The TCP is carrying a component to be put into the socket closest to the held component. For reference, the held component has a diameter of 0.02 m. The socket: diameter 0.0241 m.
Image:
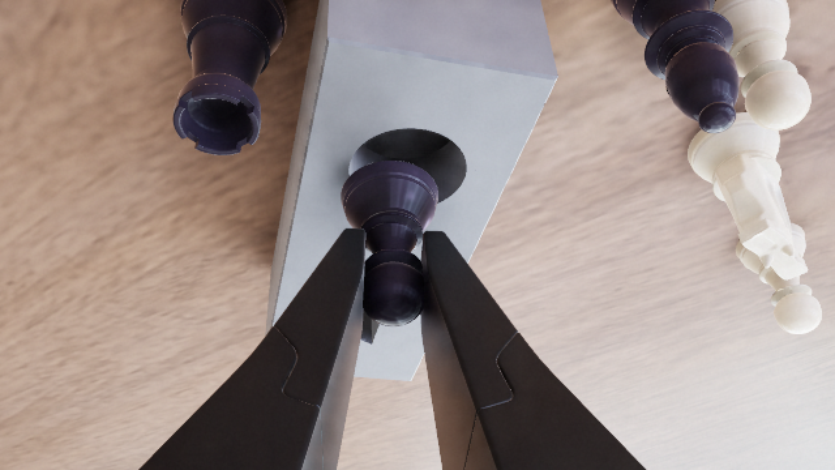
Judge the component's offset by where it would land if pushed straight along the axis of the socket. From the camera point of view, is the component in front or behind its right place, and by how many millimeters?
Behind, 3.3 mm
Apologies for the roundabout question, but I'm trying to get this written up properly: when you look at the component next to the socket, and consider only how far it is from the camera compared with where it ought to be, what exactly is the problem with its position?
It's too far from the camera
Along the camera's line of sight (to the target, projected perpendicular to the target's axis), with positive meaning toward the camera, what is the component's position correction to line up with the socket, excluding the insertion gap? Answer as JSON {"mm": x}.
{"mm": 3.3}
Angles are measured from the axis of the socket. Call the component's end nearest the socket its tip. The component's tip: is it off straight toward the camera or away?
Away, by 3.8°.
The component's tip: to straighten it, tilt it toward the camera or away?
Toward, by 3.8°.
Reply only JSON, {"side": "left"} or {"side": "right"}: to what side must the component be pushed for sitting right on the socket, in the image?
{"side": "right"}
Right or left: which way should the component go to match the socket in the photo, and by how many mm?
Right, 4.0 mm
